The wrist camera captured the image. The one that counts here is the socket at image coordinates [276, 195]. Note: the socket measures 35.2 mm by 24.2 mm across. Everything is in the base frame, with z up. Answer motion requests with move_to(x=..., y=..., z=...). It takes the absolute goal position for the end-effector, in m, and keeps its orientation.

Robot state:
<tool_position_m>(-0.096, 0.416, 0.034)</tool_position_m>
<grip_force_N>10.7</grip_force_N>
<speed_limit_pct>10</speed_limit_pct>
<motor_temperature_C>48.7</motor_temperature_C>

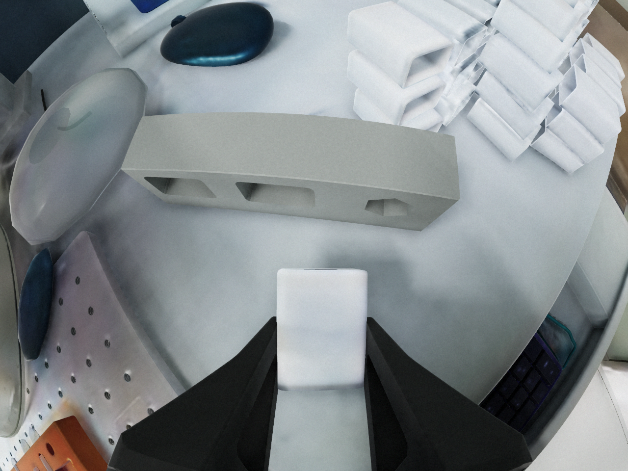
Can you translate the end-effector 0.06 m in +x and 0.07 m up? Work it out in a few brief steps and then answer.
Now at (-0.096, 0.416, 0.034)
Move by (0.060, 0.000, 0.070)
x: -0.096 + 0.060 = -0.036
y: 0.416 + 0.000 = 0.416
z: 0.034 + 0.070 = 0.104
Answer: move_to(x=-0.036, y=0.416, z=0.104)
